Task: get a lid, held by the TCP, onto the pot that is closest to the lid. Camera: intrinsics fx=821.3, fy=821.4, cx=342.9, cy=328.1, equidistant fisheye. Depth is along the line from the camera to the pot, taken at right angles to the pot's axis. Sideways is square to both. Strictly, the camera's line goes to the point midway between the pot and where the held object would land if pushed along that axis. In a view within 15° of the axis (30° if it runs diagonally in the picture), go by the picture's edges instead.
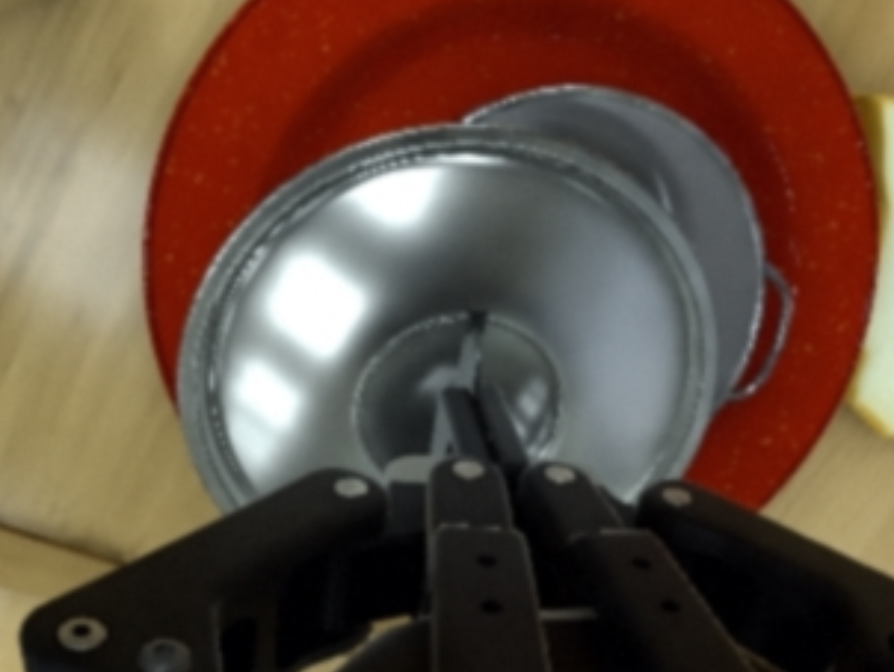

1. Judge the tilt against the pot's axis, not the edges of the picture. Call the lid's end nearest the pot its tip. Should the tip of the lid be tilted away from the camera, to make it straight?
Yes
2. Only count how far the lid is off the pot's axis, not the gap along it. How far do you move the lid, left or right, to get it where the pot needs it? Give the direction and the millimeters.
36.7 mm right
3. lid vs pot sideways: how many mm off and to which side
36.7 mm, left
